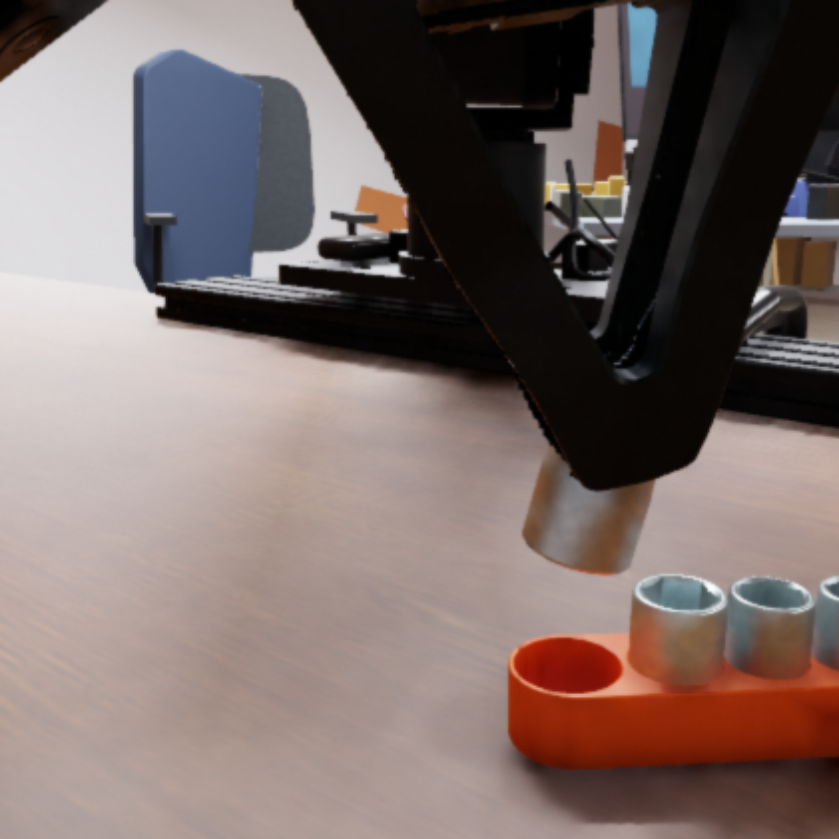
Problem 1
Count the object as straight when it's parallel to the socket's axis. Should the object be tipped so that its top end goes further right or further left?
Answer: left

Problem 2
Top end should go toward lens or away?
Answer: toward

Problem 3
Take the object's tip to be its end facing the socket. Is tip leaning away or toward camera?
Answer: toward

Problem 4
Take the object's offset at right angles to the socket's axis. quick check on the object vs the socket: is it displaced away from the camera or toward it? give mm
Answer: toward the camera, 3 mm
